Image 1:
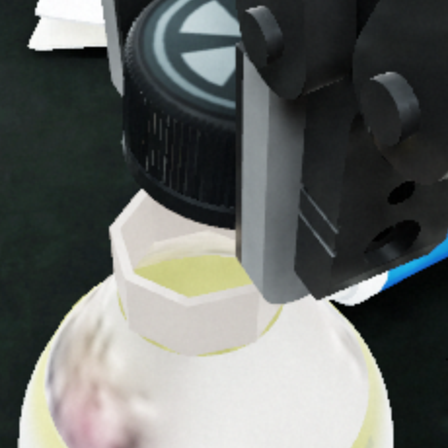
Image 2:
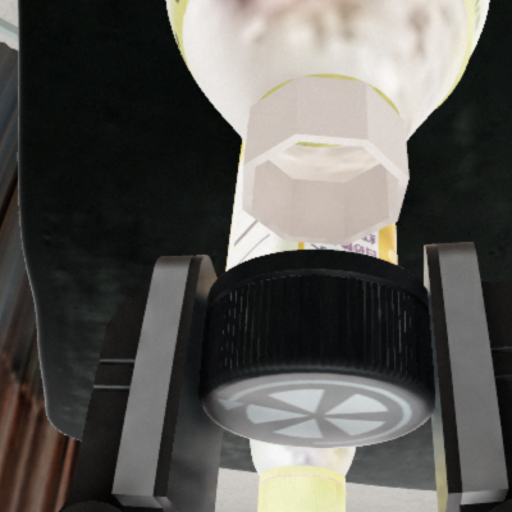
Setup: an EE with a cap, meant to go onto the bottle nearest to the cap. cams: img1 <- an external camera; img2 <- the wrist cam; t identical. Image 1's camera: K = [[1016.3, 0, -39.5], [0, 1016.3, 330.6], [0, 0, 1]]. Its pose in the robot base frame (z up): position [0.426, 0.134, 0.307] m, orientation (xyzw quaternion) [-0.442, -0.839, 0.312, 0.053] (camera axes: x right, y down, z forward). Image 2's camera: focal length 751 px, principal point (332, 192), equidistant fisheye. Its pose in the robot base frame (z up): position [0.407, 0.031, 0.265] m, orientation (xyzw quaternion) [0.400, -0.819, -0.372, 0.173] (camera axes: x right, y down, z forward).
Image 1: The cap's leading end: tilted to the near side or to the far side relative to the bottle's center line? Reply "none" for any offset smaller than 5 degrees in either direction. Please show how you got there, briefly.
If it were straight, the cap would be seen about 45° from end-on
It's seen about 47° from end-on
Its tail end leans 47 - 45 = 2° to the far side, so its leading end points to the near side
Final answer: none
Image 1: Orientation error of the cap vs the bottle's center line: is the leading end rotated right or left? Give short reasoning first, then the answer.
Leading end at (245, 141)
10 mm back along its center line: (253, 81)
If it were straight, that would be at (247, 83)
The difference has a component of 5.6 px right
At about 8.47 px/mm, that's 5.6 / 8.47 = 0.7 mm
Its tail end leans asin(0.7 / 10) = 4° that way, so its leading end points left
Final answer: left
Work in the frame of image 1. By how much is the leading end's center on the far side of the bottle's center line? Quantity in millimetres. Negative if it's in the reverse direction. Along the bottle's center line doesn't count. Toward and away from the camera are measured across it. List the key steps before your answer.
Image 1: leading end at (245, 141), bottle at (199, 233)
Image 2: leading end at (319, 308), bottle at (323, 194)
Let g be the gap along the axis, d the offset away from image 1's camera, and s the offset to the right in image 1
s ≈ 5.7 mm
In image 1 it looks 11.8 mm out along the axis: 0.64 g + 0.76 d - 0.02 s = 11.8
In image 2 it looks -0.2 mm across the axis (right is positive): 0.93 d - 0.37 s = -0.2
Solving: g = 16.2 mm, d = 2.1 mm
Final answer: 2.1
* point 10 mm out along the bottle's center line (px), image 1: (199, 185)
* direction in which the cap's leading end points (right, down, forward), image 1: [0.12, 0.59, 0.80]
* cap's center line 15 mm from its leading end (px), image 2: (317, 407)
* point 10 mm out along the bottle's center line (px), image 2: (322, 248)
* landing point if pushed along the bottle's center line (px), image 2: (321, 220)
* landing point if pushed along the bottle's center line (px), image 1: (240, 222)
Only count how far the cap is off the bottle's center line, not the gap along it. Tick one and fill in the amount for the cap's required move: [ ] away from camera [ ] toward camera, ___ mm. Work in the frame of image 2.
Toward camera, 6.1 mm
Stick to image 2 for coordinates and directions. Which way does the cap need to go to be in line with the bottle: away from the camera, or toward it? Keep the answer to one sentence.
It needs to go toward the camera.
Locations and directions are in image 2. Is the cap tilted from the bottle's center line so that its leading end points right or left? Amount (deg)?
0 degrees
